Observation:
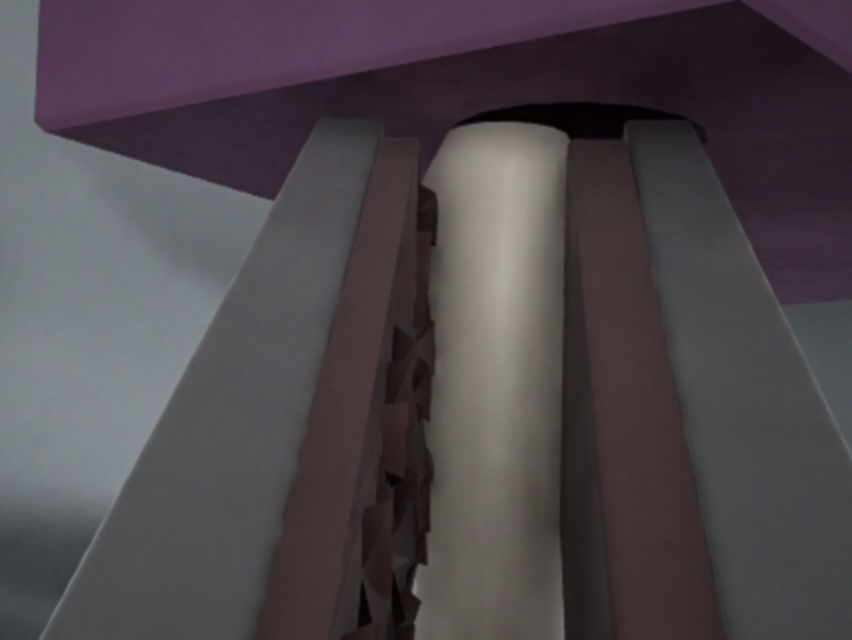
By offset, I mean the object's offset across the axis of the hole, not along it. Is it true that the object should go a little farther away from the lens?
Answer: Yes

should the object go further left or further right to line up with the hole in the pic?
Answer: further right

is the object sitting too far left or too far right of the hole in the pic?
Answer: too far left
